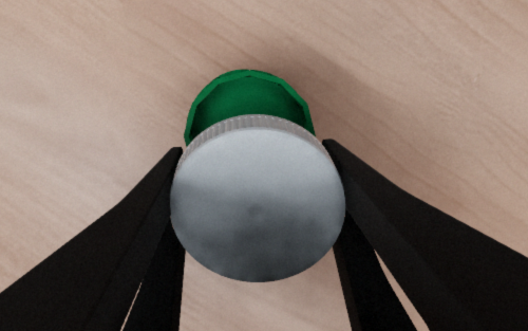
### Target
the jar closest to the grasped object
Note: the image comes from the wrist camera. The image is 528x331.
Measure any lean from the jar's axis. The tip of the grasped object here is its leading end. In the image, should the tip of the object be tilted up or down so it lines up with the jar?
down
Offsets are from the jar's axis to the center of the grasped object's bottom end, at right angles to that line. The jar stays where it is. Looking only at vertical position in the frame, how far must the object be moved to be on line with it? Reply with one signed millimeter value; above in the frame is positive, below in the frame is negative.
+12.8 mm
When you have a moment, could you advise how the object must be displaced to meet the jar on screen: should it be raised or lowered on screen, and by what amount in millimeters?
Raised, 12.8 mm
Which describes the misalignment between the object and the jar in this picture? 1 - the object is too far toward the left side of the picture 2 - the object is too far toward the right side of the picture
2
